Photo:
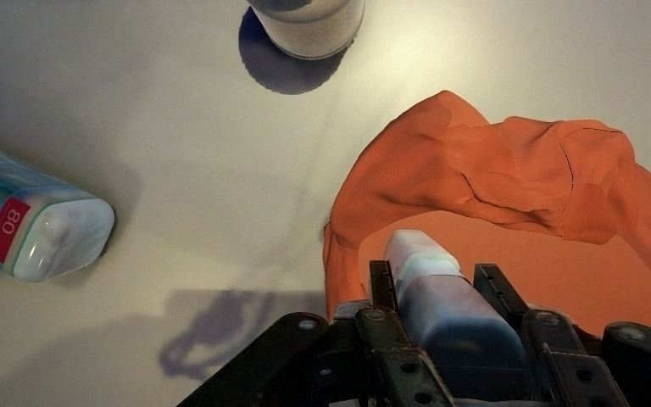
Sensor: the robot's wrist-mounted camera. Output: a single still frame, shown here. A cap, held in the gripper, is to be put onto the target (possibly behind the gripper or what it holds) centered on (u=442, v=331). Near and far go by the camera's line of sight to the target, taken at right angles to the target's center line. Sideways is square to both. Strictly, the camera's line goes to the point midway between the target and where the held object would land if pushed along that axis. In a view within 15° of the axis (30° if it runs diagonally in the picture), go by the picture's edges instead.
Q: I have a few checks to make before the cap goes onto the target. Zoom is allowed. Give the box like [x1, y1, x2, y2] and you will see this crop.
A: [330, 187, 550, 407]
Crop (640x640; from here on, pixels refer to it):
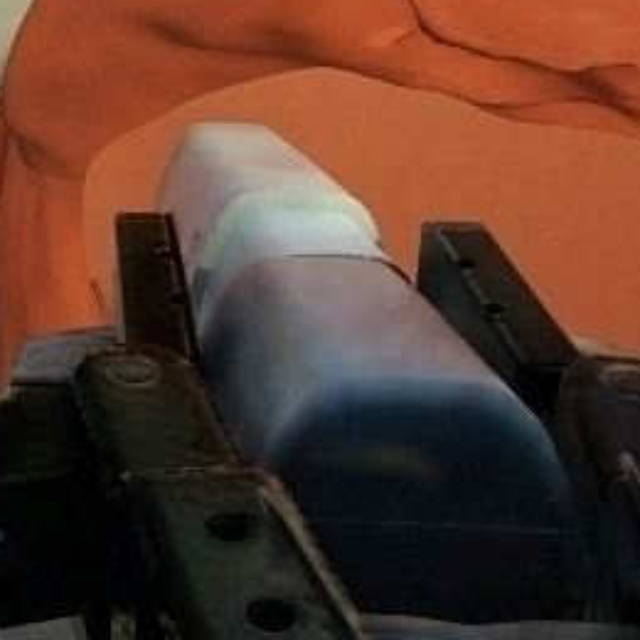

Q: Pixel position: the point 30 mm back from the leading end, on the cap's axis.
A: (368, 569)

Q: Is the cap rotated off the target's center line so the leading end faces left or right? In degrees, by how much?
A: 0 deg

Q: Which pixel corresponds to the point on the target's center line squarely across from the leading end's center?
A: (337, 436)

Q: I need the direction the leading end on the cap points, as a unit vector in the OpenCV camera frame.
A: [0.05, -0.08, 1.00]

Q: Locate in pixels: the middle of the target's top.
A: (328, 418)

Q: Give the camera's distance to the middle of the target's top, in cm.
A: 17.1 cm

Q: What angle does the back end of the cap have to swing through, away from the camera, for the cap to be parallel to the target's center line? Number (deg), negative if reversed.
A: 0

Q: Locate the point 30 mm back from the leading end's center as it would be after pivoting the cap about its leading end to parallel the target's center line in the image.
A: (367, 568)

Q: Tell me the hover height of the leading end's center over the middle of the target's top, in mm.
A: 6 mm

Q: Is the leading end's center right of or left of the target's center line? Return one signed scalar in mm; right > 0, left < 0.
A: -4

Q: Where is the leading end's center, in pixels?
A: (308, 448)

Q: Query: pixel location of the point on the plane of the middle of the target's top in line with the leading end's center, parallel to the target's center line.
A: (300, 430)

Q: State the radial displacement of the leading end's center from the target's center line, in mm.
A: 4 mm
